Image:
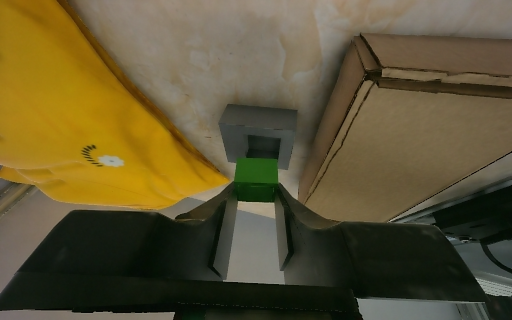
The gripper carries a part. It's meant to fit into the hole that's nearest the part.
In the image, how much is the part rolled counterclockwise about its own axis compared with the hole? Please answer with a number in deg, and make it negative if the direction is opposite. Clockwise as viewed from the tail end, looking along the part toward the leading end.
-2.1
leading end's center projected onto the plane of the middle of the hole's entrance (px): [261, 147]
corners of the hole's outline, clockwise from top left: [243, 134], [280, 138], [277, 162], [245, 158]
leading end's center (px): [256, 169]
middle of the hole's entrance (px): [261, 149]
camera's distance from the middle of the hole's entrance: 16.4 cm
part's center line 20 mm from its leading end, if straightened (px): [252, 190]
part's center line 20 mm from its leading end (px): [255, 190]
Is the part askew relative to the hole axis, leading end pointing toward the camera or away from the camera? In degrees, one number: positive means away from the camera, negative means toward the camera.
1.2
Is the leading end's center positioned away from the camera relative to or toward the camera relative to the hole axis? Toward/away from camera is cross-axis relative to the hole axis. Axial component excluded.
toward
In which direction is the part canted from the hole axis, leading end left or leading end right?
left
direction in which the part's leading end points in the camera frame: [0.04, -0.78, 0.62]
